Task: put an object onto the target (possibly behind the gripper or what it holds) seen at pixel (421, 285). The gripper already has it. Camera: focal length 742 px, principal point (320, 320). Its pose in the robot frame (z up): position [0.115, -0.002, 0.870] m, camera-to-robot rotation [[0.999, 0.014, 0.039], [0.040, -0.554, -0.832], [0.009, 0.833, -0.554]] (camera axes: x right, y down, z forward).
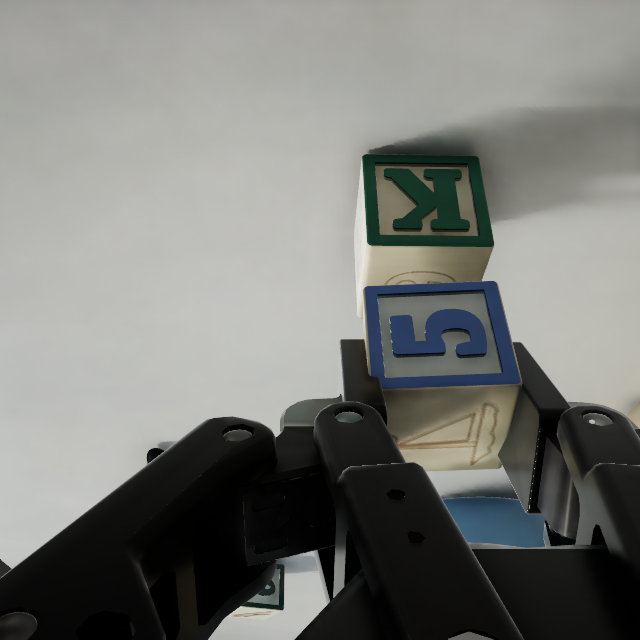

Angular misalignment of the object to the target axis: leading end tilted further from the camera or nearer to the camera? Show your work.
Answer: If it were straight, the object would be seen about 58° from end-on
It's seen about 49° from end-on
Its rear end leans 58 - 49 = 9° nearer to the camera, so its leading end points further from the camera
Final answer: Further

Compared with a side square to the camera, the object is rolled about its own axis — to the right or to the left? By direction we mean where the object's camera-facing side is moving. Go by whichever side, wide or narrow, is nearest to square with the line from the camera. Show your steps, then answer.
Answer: Across its leading end, its midline runs from (362, 331) to (489, 326)
Square to the camera, that would run from (363, 337) to (489, 319)
So it's rolled about 9° to the right
Final answer: Right

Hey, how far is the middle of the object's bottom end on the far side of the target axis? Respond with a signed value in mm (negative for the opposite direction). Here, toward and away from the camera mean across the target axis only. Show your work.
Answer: Leading end at (426, 328), target at (421, 285)
Gap along the axis ≈ 12.8 mm
Pushed straight on, it lands at (421, 285)
Its miss has a component of 0.7 px nearer to the camera
Scale that way ≈ 2.39 px/mm
Offset = 0.7 / 2.39 = 0.3 mm
Final answer: -0.3

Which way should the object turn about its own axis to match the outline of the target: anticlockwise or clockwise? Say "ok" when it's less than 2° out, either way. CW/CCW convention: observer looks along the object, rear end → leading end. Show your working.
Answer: Across its leading end, its midline runs from (362, 331) to (489, 326)
Matched to the target, that would run from (363, 328) to (488, 329)
So it's rolled about 4° anticlockwise
Final answer: Clockwise

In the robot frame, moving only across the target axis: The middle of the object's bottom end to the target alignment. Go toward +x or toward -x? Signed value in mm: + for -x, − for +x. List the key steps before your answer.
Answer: Move to the right ≈ 0.1 mm, along [0.98, 0.21, 0.00]
Move further from the camera ≈ 0.3 mm, along [0.21, -0.98, 0.00]
x: 0.1 × 0.98 + 0.3 × 0.21 = 0.2 mm
Final answer: -0.2

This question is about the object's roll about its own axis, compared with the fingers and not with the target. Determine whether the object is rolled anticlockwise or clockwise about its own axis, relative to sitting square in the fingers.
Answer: Anticlockwise

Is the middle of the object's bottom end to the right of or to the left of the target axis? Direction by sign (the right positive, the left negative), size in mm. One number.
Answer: -0.1

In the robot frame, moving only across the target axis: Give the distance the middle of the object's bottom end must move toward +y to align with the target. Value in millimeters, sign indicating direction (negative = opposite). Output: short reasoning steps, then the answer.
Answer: Move to the right ≈ 0.1 mm, along [0.98, 0.21, 0.00]
Move further from the camera ≈ 0.3 mm, along [0.21, -0.98, 0.00]
y: 0.1 × 0.21 + 0.3 × -0.98 = -0.3 mm
Final answer: -0.3

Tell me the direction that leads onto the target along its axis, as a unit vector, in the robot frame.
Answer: [0.00, 0.00, -1.00]

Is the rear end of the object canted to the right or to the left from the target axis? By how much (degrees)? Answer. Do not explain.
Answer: Right, 2°

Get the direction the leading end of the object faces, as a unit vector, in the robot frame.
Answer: [0.01, -0.16, -0.99]
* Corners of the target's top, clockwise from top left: (366, 244), (496, 246), (469, 321), (356, 320)
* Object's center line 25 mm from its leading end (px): (438, 416)
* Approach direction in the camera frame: [-0.01, -0.83, 0.55]
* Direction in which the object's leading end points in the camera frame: [-0.01, -0.74, 0.68]
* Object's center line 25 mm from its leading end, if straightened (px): (436, 425)
